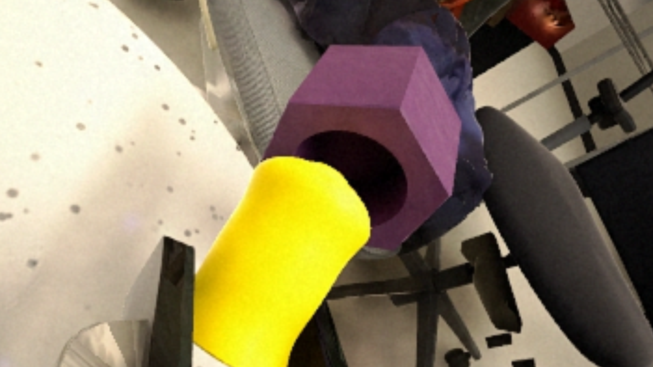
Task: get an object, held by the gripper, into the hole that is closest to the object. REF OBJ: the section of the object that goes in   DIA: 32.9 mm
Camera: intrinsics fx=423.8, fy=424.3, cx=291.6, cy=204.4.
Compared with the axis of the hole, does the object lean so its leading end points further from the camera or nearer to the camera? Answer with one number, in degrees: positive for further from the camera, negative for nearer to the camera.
-33
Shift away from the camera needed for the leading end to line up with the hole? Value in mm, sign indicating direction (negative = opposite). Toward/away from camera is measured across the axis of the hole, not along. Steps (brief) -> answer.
Leading end at [331, 171], hole at [345, 183]
Gap along the axis ≈ 10.9 mm
Pushed straight in, it lands at [342, 148]
Its miss has a component of 30.5 px nearer to the camera
Scale that way ≈ 2.82 px/mm
Offset = 30.5 / 2.82 = 10.8 mm
=> 10.8
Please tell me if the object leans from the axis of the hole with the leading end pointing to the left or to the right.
right
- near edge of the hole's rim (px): [367, 136]
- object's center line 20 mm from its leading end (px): [289, 238]
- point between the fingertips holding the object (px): [230, 294]
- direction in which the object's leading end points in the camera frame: [0.53, -0.82, 0.19]
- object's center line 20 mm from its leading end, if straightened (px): [306, 224]
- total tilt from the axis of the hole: 33°
